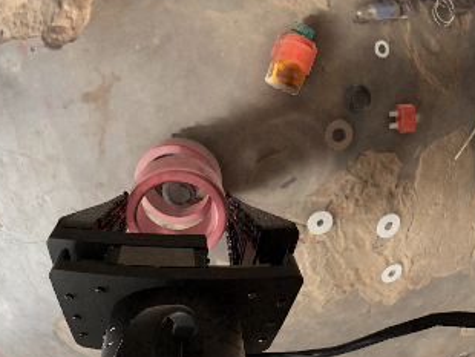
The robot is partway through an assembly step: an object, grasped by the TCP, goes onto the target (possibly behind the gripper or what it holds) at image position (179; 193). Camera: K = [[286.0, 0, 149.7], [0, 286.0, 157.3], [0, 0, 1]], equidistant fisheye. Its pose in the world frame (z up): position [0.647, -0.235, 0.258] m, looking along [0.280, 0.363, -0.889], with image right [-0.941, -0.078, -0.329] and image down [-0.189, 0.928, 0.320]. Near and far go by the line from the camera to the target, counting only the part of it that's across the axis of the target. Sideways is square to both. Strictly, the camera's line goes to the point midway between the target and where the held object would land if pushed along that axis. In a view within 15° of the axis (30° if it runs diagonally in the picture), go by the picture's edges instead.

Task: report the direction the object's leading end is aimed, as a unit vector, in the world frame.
[0.24, 0.03, -0.97]
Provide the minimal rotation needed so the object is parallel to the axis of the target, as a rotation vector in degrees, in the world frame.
[-2, 14, 0]
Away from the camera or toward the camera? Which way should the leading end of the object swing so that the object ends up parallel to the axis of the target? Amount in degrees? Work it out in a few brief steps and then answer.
Leading end at (177, 199)
20 mm back along its center line: (177, 212)
If it were straight, that would be at (169, 211)
The difference has a component of 2.7 px toward the camera
At about 1.21 px/mm, that's 2.7 / 1.21 = 2.2 mm
Its tail end leans asin(2.2 / 20) = 6° that way, so its leading end points away from the camera
=> 6° toward
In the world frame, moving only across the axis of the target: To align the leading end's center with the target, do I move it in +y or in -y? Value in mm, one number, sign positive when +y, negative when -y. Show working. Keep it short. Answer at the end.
Move right ≈ -0.6 mm, along [-0.95, 0.32, 0.00]
Move away from the camera ≈ 0.0 mm, along [0.32, 0.95, 0.00]
y: -0.6 × 0.32 + 0.0 × 0.95 = -0.2 mm
=> -0.2
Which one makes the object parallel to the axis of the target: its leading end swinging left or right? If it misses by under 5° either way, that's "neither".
right
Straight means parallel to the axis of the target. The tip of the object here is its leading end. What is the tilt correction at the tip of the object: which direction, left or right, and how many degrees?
Right, 13°
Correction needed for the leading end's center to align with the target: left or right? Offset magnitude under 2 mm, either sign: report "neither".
neither
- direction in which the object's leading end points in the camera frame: [0.09, -0.32, 0.94]
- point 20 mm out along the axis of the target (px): (172, 205)
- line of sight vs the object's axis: 27°
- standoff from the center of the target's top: 8.5 mm
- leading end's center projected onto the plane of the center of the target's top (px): (179, 194)
